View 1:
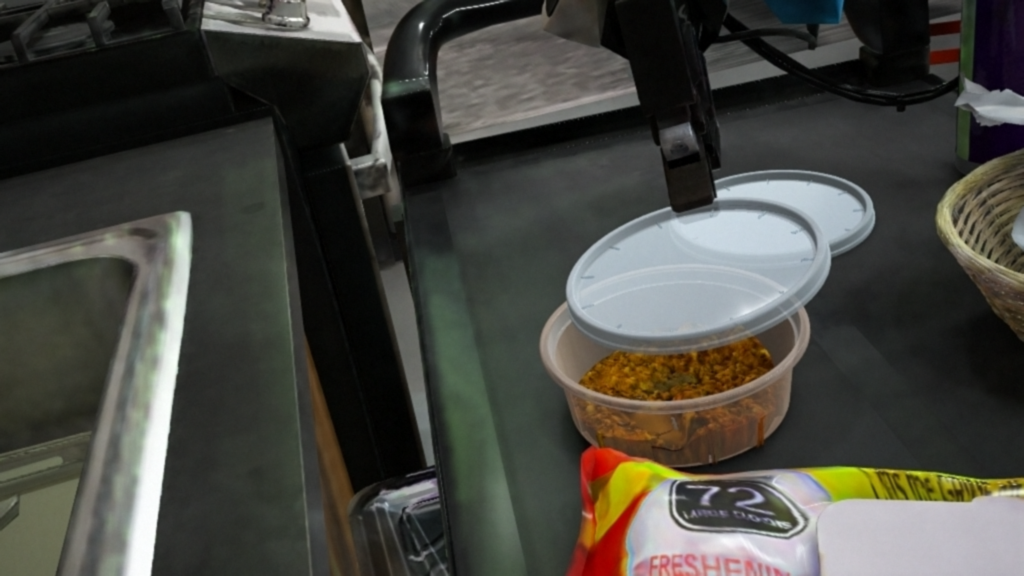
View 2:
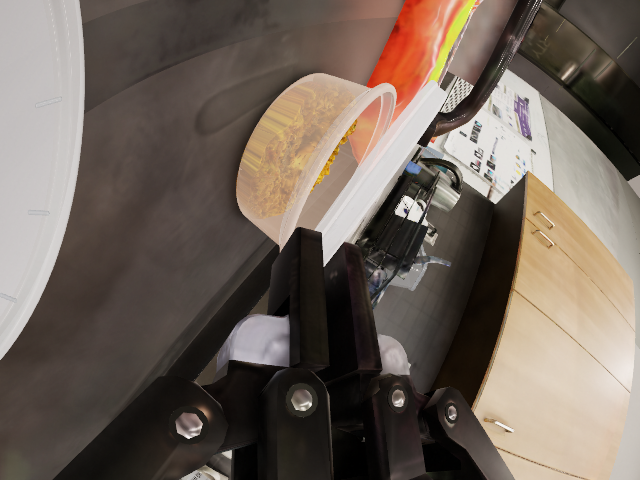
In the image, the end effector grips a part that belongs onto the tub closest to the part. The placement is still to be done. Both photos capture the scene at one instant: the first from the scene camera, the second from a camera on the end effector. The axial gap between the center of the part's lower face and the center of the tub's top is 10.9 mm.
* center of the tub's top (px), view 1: (670,325)
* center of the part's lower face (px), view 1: (694,275)
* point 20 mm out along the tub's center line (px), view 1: (665,286)
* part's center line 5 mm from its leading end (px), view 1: (692,266)
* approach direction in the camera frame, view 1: [0.17, 0.87, 0.46]
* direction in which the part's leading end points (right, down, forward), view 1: [0.29, 0.83, 0.47]
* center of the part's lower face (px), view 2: (357,188)
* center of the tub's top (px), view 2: (347,180)
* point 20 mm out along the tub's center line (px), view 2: (377,198)
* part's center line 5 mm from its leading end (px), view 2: (365,194)
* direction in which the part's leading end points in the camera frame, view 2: [-0.80, -0.60, 0.04]
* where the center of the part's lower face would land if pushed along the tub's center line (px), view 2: (337,176)
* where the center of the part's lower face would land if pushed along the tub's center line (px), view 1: (696,296)
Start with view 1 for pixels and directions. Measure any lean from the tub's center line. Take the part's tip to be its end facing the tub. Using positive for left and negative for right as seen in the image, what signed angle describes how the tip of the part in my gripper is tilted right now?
-7°
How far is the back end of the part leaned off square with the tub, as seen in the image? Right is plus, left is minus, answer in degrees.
-7°
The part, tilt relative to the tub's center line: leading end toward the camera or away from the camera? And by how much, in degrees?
2° away
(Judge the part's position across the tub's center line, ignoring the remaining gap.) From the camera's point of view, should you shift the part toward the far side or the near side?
The near side
